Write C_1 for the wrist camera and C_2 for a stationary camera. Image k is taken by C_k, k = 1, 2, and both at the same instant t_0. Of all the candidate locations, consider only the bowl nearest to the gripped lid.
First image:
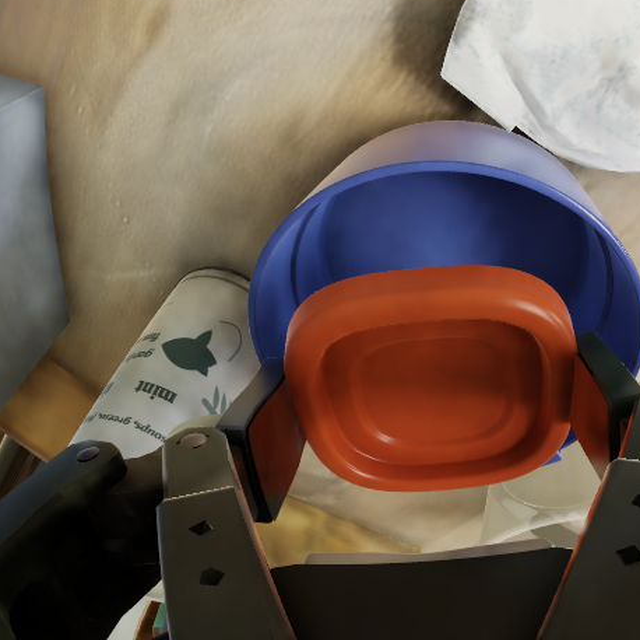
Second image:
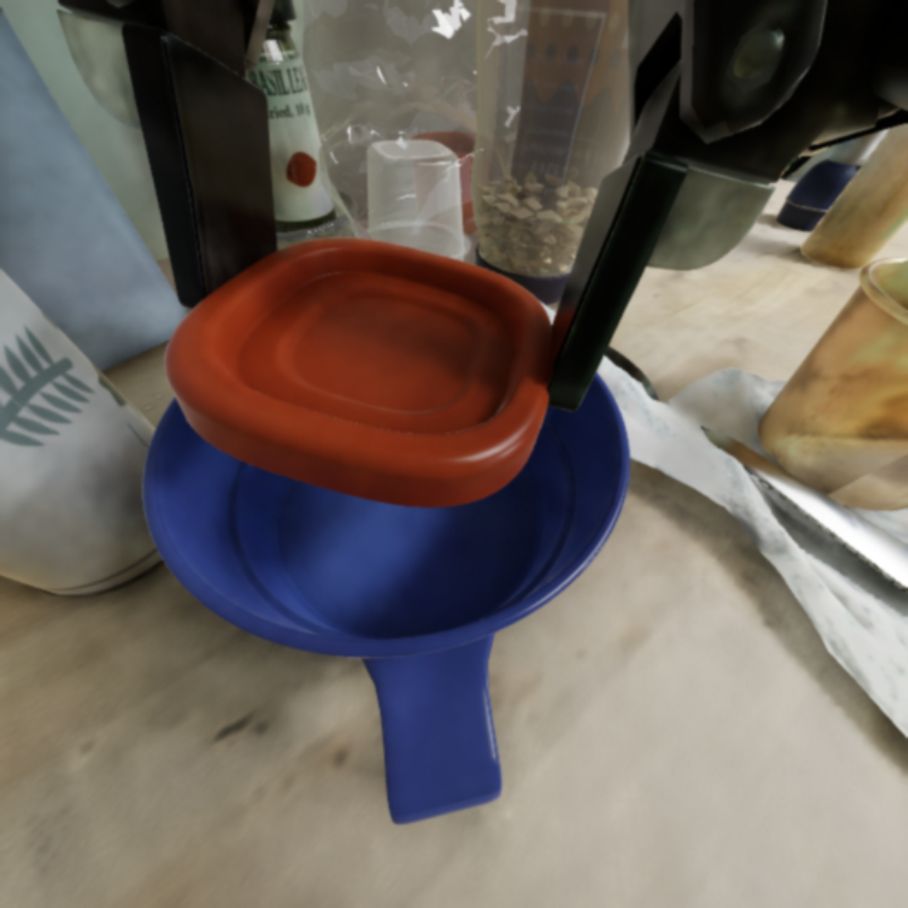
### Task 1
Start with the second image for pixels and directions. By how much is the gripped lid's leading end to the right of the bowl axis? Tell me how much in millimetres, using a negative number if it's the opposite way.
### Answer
-1
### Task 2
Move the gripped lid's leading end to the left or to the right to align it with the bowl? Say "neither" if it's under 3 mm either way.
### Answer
neither
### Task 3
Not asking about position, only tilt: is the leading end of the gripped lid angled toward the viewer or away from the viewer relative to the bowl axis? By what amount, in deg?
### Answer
Away, 2.3 degrees
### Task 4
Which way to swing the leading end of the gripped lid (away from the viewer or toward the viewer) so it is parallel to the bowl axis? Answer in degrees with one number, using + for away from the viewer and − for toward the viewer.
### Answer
-2.3
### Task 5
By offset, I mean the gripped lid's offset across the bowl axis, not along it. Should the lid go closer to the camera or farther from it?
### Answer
Closer
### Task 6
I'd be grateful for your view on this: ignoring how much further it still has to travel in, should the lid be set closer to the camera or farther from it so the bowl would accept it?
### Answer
closer
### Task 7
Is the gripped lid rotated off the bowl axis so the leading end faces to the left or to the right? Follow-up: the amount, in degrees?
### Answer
Left, 5.7 degrees
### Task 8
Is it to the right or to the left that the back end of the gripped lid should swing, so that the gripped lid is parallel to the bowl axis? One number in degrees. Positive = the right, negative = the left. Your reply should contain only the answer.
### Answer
-5.7
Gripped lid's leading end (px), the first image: (434, 385)
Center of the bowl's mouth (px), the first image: (444, 355)
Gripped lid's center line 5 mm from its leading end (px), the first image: (434, 400)
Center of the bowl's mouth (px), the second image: (401, 401)
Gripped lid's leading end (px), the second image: (389, 358)
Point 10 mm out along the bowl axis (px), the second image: (397, 366)
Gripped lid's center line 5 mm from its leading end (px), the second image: (389, 337)
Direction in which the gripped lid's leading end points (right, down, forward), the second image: [-0.14, 0.60, 0.79]
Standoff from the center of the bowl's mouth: 11 mm
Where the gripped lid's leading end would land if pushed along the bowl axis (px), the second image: (395, 397)
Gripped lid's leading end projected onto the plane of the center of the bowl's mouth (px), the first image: (437, 353)
